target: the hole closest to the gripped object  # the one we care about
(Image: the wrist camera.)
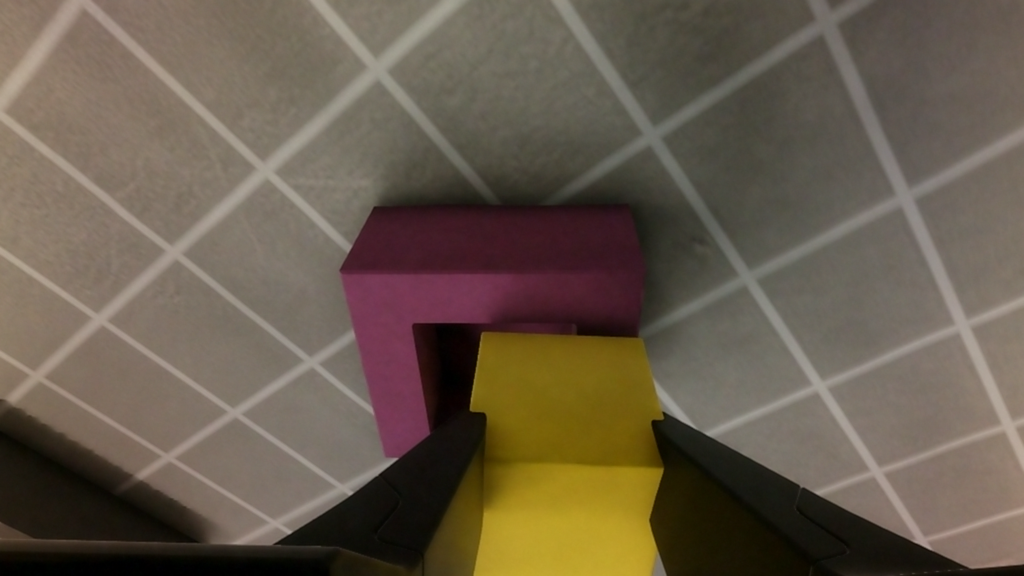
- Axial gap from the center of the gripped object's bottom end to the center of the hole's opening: 3.9 mm
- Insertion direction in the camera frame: [0.05, -0.57, 0.82]
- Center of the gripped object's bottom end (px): (558, 396)
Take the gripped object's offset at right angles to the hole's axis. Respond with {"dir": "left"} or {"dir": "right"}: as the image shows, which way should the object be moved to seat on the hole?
{"dir": "left"}
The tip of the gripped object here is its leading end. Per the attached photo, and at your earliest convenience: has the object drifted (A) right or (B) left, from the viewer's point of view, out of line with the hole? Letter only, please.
A
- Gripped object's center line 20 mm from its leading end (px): (561, 465)
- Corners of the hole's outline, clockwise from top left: (411, 322), (579, 323), (574, 439), (430, 437)
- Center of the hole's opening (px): (498, 385)
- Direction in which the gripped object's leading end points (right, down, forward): [0.04, -0.51, 0.86]
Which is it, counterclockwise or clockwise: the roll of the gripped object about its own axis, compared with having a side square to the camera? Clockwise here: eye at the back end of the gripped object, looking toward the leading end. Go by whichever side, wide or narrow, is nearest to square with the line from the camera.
Clockwise
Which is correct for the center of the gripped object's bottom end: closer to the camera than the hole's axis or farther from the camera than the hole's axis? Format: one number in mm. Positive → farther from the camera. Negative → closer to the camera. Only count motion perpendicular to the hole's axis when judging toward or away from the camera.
-1.2
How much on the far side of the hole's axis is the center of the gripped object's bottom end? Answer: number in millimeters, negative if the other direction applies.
-1.2
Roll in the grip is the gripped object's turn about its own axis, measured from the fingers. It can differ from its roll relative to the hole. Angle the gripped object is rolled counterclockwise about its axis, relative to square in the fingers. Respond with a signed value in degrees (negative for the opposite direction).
1
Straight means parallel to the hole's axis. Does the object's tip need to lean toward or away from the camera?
It needs to lean toward the camera.
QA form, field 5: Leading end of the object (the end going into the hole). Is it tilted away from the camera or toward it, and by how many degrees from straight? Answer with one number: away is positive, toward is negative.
4°
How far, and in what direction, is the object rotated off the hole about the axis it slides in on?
3 degrees clockwise
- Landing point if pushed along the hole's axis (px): (558, 384)
